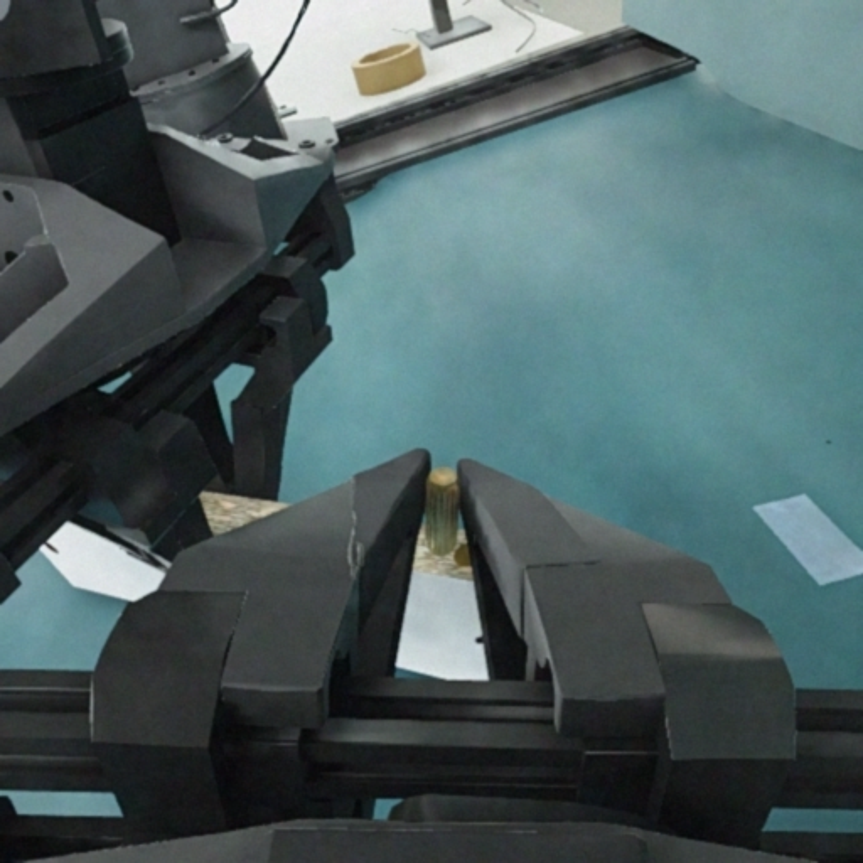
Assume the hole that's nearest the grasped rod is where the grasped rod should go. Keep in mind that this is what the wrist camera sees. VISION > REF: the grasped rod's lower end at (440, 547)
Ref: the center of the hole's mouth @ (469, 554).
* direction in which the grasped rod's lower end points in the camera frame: [-0.02, 0.76, 0.65]
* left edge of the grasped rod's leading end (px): (426, 550)
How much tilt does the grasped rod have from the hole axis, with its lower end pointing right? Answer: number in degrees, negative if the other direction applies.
-15
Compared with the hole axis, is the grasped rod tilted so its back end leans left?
no
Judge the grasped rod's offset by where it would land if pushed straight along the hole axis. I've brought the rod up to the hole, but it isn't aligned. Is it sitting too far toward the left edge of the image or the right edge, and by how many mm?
The left edge, 6 mm
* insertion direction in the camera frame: [0.26, 0.75, 0.60]
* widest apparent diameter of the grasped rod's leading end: 29 px
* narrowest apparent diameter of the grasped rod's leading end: 22 px
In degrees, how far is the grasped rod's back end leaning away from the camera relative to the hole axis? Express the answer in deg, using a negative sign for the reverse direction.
-6
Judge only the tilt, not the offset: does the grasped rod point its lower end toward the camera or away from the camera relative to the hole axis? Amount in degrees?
6 degrees away
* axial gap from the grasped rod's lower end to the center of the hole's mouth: 6 mm
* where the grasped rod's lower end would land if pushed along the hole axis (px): (447, 564)
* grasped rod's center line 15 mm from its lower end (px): (442, 505)
